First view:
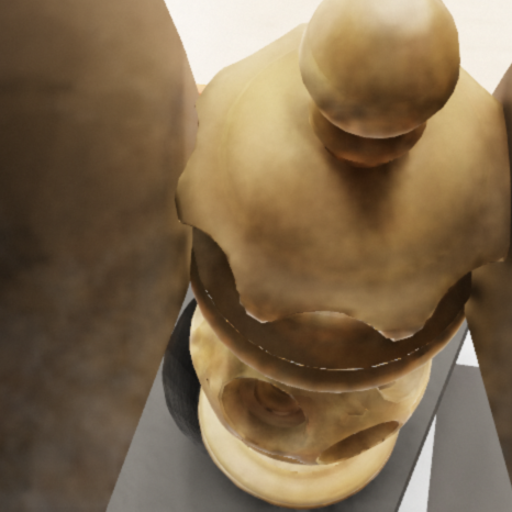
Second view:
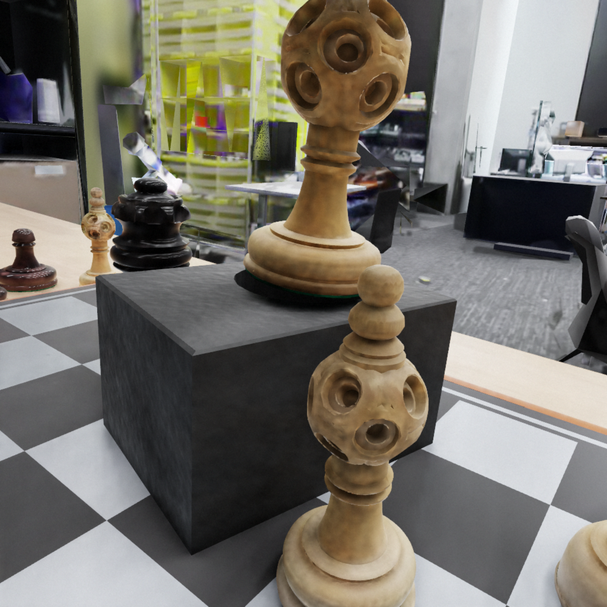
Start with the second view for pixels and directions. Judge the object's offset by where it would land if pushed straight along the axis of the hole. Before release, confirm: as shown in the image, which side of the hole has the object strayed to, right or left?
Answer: Right

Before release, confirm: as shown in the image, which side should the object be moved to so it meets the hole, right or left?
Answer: Left

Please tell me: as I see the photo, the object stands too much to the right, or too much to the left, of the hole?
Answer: Too much to the right

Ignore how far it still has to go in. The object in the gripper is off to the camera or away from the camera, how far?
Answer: To the camera, 10.2 mm.

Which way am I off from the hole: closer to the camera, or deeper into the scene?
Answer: Closer to the camera.

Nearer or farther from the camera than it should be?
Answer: nearer

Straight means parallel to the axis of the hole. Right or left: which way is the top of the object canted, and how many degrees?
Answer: Right, 4 degrees

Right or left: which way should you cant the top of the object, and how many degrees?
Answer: Left, 4 degrees

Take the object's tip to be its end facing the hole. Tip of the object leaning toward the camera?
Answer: No

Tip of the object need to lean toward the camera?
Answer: Yes
